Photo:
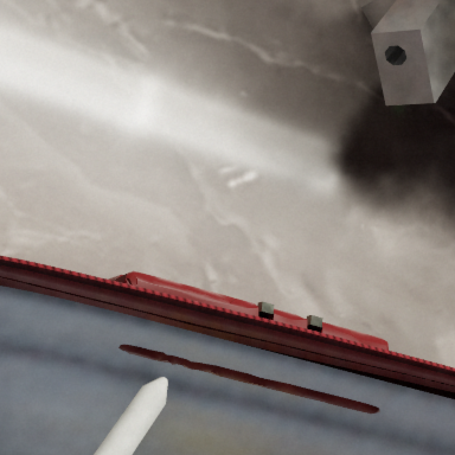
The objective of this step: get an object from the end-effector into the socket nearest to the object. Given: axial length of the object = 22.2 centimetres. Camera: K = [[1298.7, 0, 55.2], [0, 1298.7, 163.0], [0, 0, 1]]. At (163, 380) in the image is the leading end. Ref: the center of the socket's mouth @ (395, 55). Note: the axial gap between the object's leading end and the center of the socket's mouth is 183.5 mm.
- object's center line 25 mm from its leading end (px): (122, 441)
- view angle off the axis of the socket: 29.0°
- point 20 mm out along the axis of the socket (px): (376, 81)
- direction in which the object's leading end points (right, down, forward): [0.40, -0.34, 0.85]
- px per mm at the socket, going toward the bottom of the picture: 2.8
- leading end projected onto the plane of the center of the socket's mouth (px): (407, 41)

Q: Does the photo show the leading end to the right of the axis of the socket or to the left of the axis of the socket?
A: right

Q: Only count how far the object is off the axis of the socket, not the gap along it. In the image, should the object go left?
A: Yes

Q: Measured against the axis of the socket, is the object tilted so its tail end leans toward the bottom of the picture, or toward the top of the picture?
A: up

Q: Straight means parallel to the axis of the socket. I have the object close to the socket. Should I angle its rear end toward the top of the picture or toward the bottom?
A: Bottom

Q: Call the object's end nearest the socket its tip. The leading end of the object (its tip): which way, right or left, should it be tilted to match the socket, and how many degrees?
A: Right, 4.9°

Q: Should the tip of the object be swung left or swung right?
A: It should be swung right.

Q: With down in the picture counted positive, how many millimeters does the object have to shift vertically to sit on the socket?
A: 6 mm

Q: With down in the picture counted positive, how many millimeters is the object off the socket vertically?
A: -6 mm
